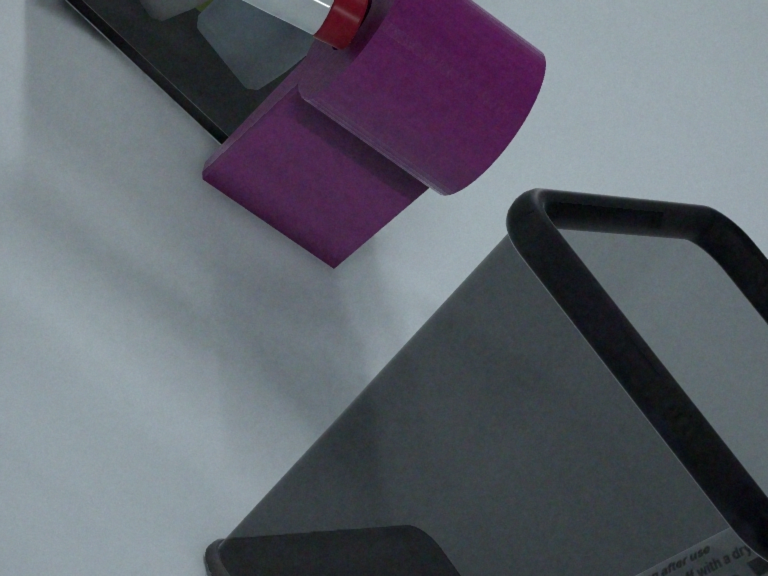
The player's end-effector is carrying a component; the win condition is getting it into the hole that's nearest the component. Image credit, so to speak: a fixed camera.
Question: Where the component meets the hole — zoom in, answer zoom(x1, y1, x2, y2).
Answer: zoom(290, 0, 430, 140)
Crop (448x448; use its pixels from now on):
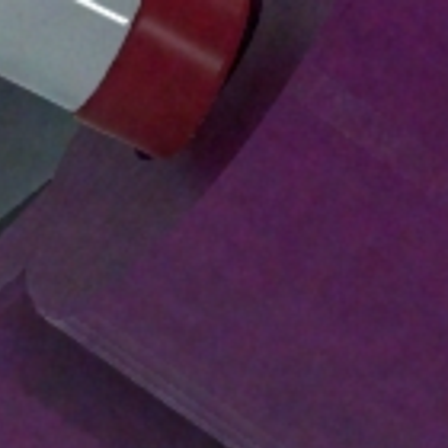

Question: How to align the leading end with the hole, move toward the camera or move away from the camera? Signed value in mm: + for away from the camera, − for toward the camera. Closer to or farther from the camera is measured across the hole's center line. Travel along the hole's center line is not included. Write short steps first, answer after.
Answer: Leading end at [208, 75], hole at [198, 75]
Gap along the axis ≈ 1.9 mm
Pushed straight in, it lands at [230, 91]
Its miss has a component of 35.9 px toward the camera
Scale that way ≈ 4.0 px/mm
Offset = 35.9 / 4.0 = 9.0 mm
Final answer: 9.0

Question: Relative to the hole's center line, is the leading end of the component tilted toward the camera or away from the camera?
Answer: Toward

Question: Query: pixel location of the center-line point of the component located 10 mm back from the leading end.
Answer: [77, 11]
